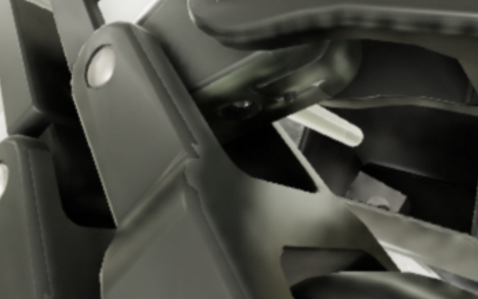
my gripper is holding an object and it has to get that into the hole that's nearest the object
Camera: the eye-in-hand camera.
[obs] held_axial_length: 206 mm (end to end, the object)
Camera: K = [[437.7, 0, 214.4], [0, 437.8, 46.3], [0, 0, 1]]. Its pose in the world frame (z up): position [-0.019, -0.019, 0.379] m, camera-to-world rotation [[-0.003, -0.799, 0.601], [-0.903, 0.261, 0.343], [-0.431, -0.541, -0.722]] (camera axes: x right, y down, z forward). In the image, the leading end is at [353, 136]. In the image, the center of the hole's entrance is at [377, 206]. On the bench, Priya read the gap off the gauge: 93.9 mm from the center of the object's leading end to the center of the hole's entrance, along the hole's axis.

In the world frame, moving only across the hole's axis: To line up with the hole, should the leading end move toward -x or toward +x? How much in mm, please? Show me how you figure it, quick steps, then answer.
Move to the right ≈ -6.9 mm, along [0.28, -0.96, 0.00]
Move away from the viewer ≈ -7.3 mm, along [0.96, 0.28, 0.00]
x: -6.9 × 0.28 + -7.3 × 0.96 = -8.9 mm
=> -x, 8.9 mm
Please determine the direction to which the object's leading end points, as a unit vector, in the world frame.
[0.20, -0.17, -0.97]
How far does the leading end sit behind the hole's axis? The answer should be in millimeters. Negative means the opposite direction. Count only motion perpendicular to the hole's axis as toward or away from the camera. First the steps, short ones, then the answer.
Leading end at [353, 136], hole at [377, 206]
Gap along the axis ≈ 93.9 mm
Pushed straight in, it lands at [381, 192]
Its miss has a component of 11.8 px away from the viewer
Scale that way ≈ 1.61 px/mm
Offset = 11.8 / 1.61 = 7.3 mm
=> 7.3
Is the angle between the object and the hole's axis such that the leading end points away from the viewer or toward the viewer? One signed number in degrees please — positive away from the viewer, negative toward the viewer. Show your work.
Leading end at [353, 136]
50 mm back along its center line: [314, 116]
If it were straight, that would be at [329, 90]
The difference has a component of 15.0 px toward the viewer
At about 2.09 px/mm, that's 15.0 / 2.09 = 7.2 mm
Its back end leans asin(7.2 / 50) = 8° that way, so its leading end points away from the viewer
=> 8
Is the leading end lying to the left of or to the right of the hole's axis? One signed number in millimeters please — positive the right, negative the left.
6.9
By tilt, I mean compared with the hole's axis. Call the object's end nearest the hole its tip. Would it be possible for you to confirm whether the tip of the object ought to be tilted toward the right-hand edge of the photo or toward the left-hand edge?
It ought to be tilted toward the left-hand edge.
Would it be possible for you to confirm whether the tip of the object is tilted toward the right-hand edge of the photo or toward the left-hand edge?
It is tilted toward the right-hand edge.
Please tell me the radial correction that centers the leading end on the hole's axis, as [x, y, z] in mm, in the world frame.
[-9.0, 4.6, 0.0]
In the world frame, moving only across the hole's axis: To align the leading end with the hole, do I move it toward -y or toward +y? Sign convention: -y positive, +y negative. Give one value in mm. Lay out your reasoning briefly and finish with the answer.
Move to the right ≈ -6.9 mm, along [0.28, -0.96, 0.00]
Move away from the viewer ≈ -7.3 mm, along [0.96, 0.28, 0.00]
y: -6.9 × -0.96 + -7.3 × 0.28 = 4.6 mm
=> -4.6
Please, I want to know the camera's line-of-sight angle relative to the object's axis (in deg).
20°
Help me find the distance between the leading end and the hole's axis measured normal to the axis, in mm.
10.1 mm
